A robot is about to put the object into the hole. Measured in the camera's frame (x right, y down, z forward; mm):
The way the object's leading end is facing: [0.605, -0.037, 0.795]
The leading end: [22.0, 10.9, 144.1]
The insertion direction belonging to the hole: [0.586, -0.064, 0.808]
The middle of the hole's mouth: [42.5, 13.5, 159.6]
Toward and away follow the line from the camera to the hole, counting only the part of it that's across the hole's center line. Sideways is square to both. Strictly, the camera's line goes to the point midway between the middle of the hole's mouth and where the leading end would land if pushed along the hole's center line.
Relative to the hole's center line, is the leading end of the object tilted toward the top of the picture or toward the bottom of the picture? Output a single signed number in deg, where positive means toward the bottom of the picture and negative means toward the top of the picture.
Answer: +2

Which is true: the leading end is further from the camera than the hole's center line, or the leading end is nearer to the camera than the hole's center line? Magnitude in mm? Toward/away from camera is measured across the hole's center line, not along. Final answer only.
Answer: 5.8 mm further

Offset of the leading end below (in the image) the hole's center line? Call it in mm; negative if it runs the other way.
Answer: -6.3

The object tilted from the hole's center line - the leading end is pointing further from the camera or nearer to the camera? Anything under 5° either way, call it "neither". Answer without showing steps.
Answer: neither
